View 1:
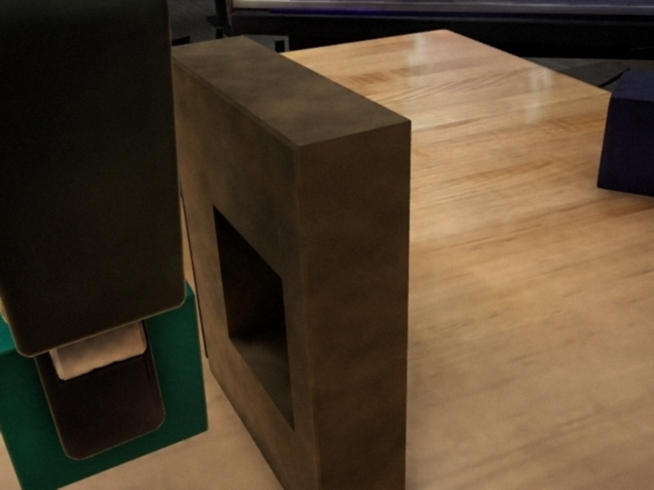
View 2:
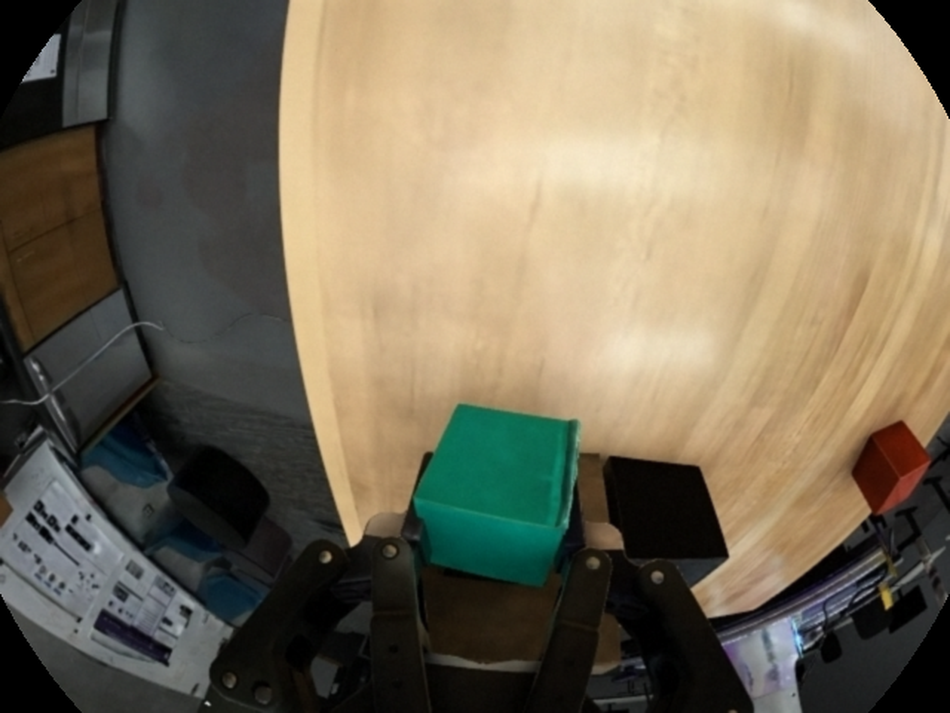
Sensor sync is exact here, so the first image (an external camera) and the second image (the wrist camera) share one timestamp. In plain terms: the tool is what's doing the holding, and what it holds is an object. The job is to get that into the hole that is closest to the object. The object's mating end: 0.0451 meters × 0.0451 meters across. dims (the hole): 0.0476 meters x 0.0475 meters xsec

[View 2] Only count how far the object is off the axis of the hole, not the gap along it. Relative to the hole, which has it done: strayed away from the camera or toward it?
toward

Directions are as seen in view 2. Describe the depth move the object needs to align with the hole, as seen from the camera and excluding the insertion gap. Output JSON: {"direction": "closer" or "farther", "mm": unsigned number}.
{"direction": "farther", "mm": 8.2}

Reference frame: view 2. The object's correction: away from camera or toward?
Away from the camera.

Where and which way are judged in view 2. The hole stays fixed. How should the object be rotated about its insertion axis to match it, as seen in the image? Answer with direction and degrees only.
counterclockwise 8 degrees

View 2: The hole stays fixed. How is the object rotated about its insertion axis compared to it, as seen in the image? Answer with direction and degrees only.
clockwise 8 degrees

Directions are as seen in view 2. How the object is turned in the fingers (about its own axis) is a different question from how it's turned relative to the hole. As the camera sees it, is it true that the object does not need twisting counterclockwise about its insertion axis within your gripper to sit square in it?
No
